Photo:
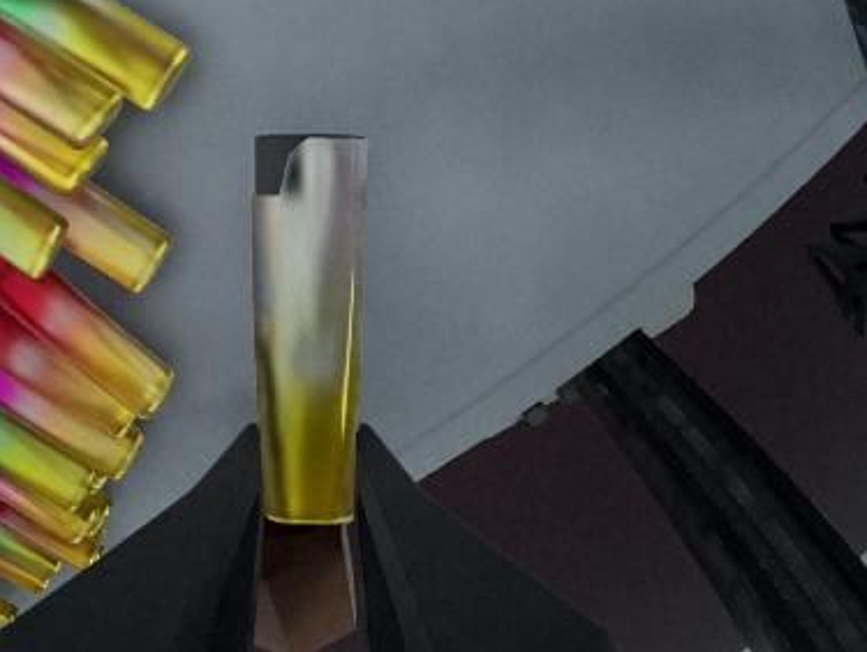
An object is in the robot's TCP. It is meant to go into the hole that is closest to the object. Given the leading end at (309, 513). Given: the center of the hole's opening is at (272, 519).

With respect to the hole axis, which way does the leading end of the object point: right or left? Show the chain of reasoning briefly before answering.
Leading end at (309, 513)
50 mm back along its center line: (308, 299)
If it were straight, that would be at (270, 313)
The difference has a component of 41.3 px right
At about 5.43 px/mm, that's 41.3 / 5.43 = 7.6 mm
Its back end leans asin(7.6 / 50) = 9° that way, so its leading end points left
=> Left
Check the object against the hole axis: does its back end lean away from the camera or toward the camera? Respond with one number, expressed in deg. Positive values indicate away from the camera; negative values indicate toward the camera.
6
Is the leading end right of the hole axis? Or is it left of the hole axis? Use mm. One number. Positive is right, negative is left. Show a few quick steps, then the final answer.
Leading end at (309, 513), hole at (272, 519)
Gap along the axis ≈ 3.9 mm
Pushed straight in, it lands at (311, 525)
Its miss has a component of 37.1 px right
Scale that way ≈ 4.27 px/mm
Offset = 37.1 / 4.27 = 8.7 mm
=> 8.7
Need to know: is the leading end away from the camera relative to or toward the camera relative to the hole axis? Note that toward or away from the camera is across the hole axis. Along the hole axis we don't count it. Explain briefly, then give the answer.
Leading end at (309, 513), hole at (272, 519)
Gap along the axis ≈ 3.9 mm
Pushed straight in, it lands at (311, 525)
Its miss has a component of 14.4 px toward the camera
Scale that way ≈ 2.98 px/mm
Offset = 14.4 / 2.98 = 4.8 mm
=> Toward
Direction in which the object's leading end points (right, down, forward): [-0.01, 0.95, 0.31]
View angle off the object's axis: 52°
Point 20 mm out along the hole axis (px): (255, 455)
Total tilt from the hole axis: 10°
